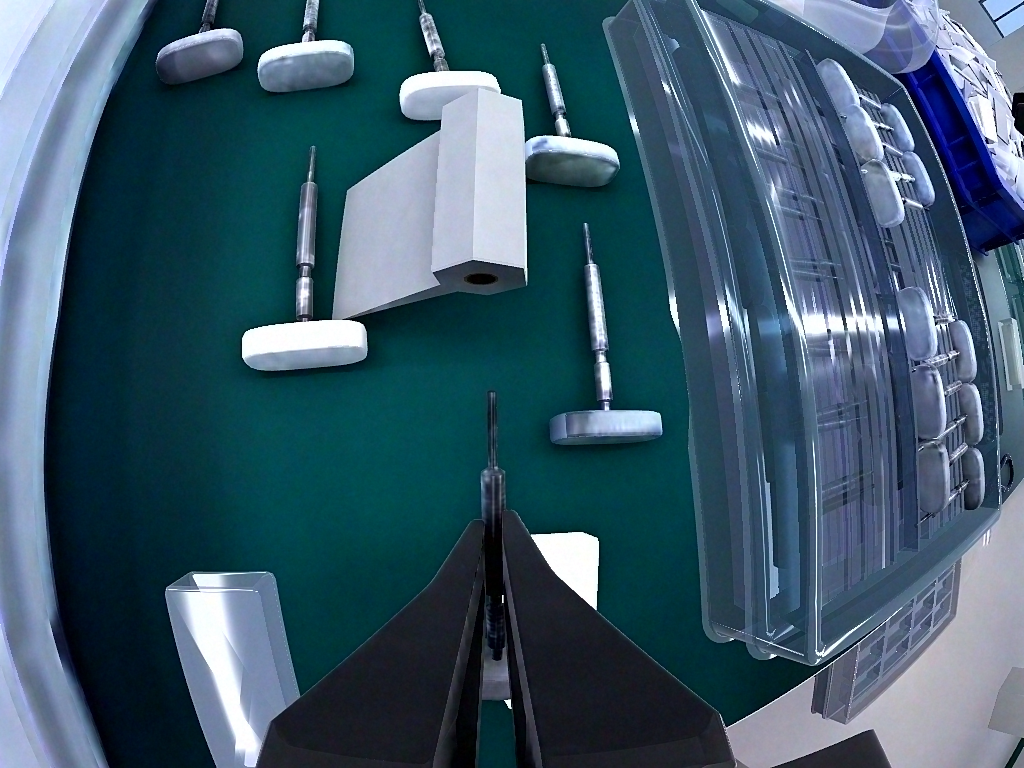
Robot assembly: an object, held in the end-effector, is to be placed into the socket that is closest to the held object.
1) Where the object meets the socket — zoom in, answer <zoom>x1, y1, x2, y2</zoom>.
<zoom>280, 220, 630, 570</zoom>
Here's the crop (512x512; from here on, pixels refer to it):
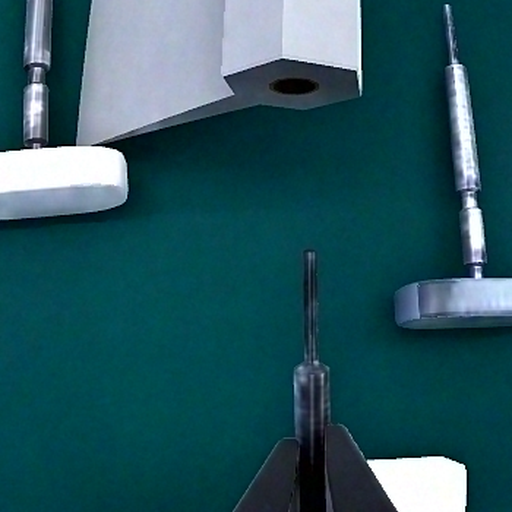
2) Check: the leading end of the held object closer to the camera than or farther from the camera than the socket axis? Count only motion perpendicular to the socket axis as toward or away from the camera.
Farther
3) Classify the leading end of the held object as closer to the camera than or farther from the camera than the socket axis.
Farther
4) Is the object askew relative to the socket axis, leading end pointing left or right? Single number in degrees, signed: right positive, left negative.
-0.9
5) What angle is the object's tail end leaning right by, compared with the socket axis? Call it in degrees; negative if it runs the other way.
+0.9
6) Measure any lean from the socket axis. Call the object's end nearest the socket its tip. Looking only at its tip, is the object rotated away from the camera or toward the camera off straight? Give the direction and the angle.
Toward the camera, 13.3°
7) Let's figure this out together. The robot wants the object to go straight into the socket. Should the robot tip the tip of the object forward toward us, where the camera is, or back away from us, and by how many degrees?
Back away from us, 13.3 degrees.
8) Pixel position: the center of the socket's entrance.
(294, 86)
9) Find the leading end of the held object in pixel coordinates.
(309, 249)
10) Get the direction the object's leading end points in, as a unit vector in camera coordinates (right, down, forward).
[-0.01, -1.00, -0.10]
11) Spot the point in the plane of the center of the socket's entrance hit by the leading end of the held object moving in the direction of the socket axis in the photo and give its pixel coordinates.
(310, 92)
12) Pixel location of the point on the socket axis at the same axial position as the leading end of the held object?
(292, 246)
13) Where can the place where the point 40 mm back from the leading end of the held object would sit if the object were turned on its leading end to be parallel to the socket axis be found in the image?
(311, 508)
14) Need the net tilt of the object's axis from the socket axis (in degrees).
13.3°
